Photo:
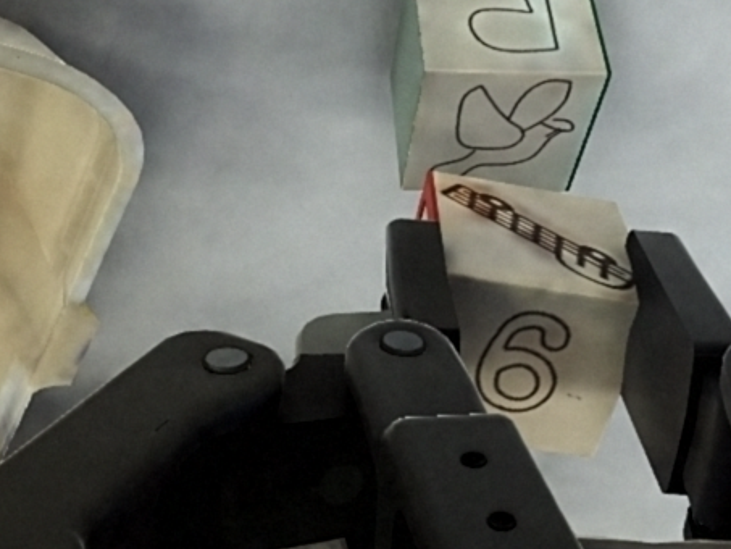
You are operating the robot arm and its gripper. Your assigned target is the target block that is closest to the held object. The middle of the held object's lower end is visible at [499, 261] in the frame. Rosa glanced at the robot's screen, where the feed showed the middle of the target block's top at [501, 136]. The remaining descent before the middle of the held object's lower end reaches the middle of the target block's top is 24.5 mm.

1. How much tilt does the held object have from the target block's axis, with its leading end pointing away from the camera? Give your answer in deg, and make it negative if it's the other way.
20
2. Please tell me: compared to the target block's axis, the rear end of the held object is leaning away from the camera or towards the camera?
Towards
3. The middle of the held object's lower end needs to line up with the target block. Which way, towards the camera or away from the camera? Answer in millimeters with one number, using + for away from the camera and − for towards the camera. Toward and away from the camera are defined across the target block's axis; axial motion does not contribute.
-2
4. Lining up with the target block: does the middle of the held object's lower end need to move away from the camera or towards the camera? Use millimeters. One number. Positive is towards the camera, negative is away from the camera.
2
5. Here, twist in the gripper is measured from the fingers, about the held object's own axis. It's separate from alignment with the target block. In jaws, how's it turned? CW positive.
+7°
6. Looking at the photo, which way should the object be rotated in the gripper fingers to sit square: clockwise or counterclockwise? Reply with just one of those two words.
counterclockwise
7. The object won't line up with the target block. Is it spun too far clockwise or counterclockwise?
It's spun 6° too far clockwise.
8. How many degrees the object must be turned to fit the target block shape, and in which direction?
6° counterclockwise
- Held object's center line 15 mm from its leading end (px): [509, 315]
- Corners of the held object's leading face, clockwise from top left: [426, 168], [618, 200], [565, 345], [388, 317]
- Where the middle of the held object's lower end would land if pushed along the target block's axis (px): [480, 149]
